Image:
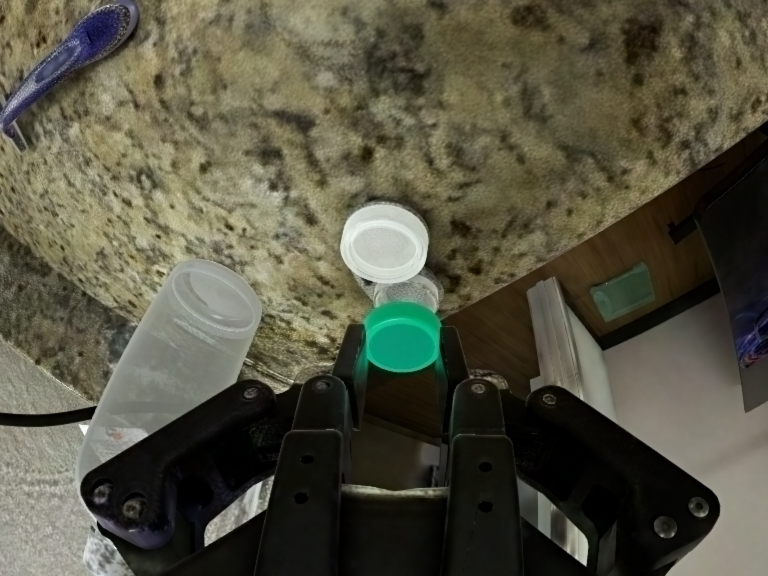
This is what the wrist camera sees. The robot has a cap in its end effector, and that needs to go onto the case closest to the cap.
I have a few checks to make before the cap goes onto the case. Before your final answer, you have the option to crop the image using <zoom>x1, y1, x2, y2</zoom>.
<zoom>350, 240, 490, 380</zoom>
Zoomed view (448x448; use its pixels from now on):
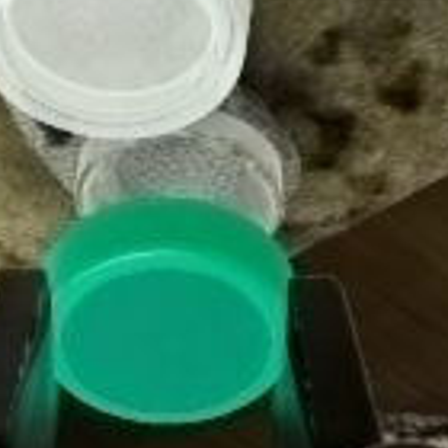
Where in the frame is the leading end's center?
(166,295)
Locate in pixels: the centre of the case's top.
(177,207)
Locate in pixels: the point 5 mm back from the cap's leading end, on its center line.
(166,324)
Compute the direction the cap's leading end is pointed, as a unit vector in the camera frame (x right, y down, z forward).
[0.06, -0.59, 0.80]
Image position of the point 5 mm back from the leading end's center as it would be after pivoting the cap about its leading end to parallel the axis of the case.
(163,329)
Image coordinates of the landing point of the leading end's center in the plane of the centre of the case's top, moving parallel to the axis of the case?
(176,199)
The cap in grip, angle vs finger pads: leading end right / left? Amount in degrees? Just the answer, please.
0°
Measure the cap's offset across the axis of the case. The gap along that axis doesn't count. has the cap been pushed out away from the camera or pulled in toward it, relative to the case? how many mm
pulled in toward the camera, 1.7 mm
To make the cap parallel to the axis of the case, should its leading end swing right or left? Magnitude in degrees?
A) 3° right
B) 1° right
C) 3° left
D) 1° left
A
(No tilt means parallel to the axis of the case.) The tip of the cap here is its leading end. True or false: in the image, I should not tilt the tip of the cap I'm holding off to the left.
True
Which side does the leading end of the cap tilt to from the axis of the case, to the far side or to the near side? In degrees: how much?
12° to the far side
